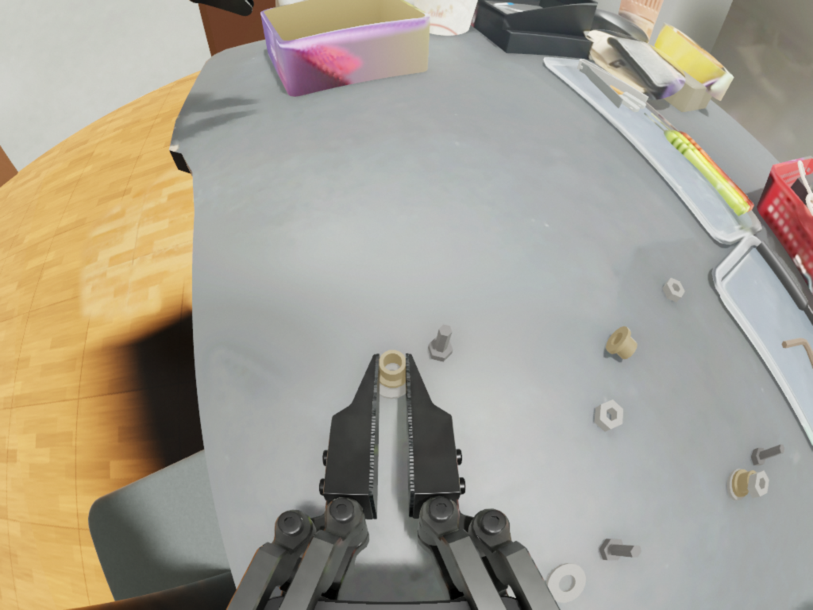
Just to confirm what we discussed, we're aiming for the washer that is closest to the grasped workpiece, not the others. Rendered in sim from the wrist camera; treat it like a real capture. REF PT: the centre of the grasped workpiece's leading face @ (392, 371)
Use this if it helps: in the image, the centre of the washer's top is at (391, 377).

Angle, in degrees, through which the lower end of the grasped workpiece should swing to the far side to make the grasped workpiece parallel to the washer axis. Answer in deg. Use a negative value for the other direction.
+1.7

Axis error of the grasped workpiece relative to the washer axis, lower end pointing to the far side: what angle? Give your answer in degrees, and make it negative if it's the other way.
-1.7

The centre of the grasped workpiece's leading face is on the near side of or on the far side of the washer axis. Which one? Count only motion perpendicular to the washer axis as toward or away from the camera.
Far side

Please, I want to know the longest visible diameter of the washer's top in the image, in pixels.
41 px

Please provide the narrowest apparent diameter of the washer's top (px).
38 px

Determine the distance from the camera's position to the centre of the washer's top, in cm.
14.7 cm

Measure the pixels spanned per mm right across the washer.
2.6

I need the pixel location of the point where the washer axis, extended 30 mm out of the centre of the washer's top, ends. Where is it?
(390, 346)

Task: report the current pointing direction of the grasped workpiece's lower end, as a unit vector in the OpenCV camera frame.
[-0.03, 0.53, 0.85]

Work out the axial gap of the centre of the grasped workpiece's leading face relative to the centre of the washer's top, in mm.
1.4 mm

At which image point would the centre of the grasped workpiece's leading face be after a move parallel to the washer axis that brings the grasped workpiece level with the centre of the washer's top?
(392, 372)

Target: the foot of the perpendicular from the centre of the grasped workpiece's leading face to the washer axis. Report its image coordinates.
(391, 376)
